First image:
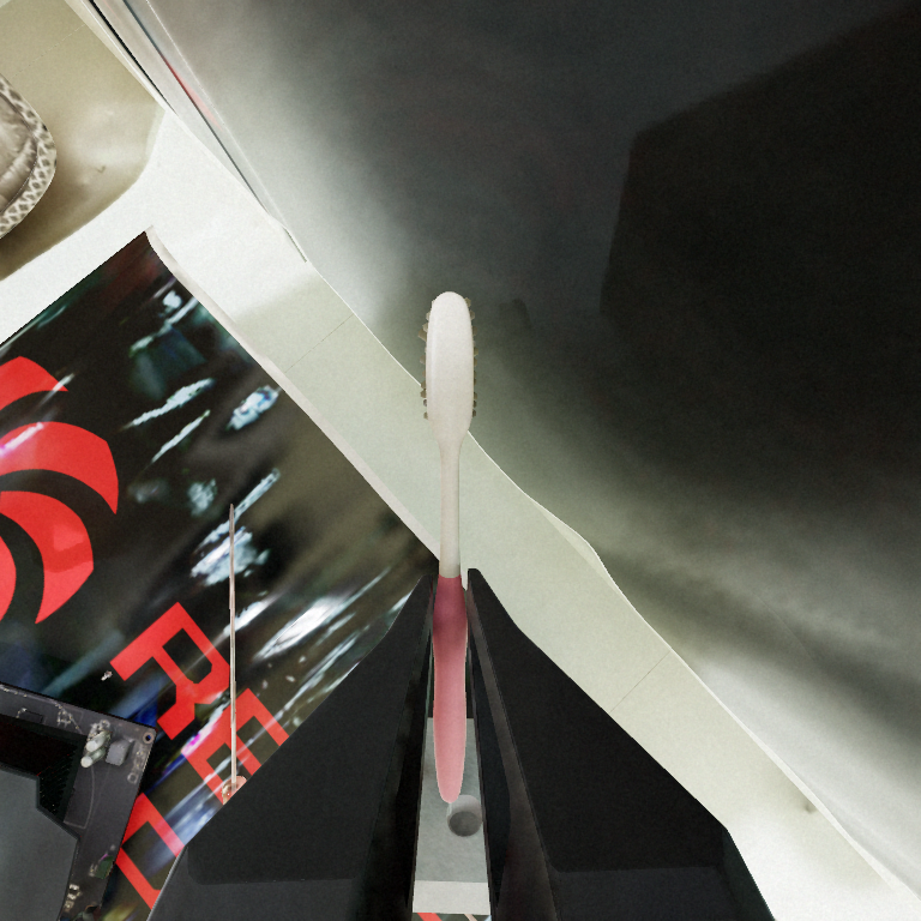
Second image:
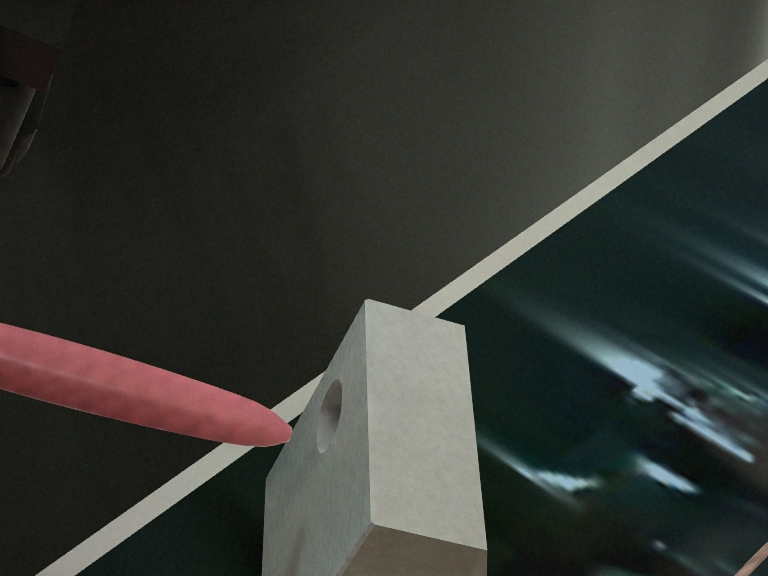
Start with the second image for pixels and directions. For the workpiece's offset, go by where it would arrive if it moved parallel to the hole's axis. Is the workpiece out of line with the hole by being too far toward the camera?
Yes

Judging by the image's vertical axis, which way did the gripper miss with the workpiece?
Down
